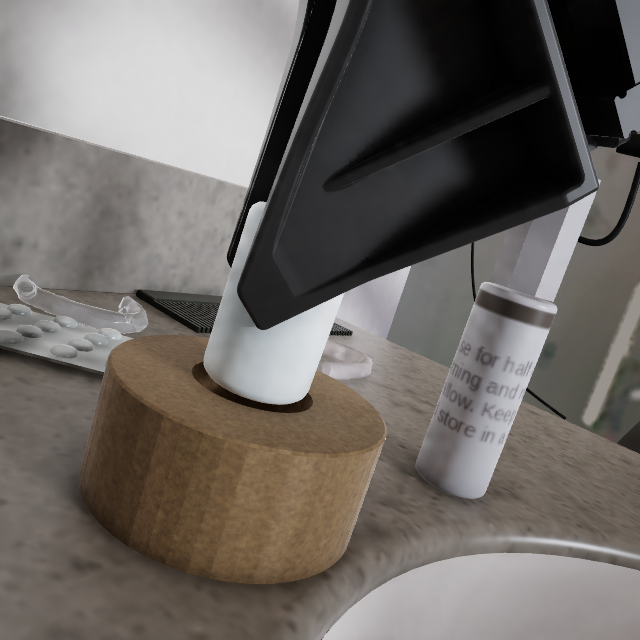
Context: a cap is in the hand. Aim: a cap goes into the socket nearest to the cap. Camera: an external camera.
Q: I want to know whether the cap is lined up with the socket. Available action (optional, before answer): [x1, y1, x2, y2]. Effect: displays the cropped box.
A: [140, 290, 350, 500]
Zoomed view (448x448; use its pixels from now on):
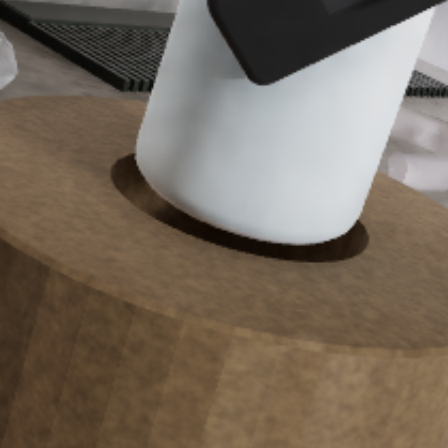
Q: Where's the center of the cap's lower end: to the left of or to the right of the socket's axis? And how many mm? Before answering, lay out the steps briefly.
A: Leading end at (244, 193), socket at (241, 202)
Gap along the axis ≈ 1.6 mm
Pushed straight in, it lands at (240, 204)
Its miss has a component of 0.8 px left
Scale that way ≈ 7.76 px/mm
Offset = 0.8 / 7.76 = 0.1 mm
=> 0.1 mm left
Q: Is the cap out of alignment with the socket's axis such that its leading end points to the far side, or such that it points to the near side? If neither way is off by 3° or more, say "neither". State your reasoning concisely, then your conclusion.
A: If it were straight, the cap would be seen about 72° from end-on
It's seen about 68° from end-on
Its upper end leans 72 - 68 = 4° to the near side, so its leading end points to the far side
=> Far side
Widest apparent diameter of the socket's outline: 268 px
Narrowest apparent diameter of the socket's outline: 86 px
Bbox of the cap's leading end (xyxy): [133, 141, 352, 250]
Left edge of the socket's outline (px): (112, 164)
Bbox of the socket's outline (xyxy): [111, 150, 369, 262]
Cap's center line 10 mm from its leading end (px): (267, 123)
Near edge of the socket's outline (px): (228, 248)
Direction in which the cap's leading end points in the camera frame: [-0.33, 0.91, 0.25]
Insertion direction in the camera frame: [-0.30, 0.94, 0.19]
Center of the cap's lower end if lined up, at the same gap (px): (245, 191)
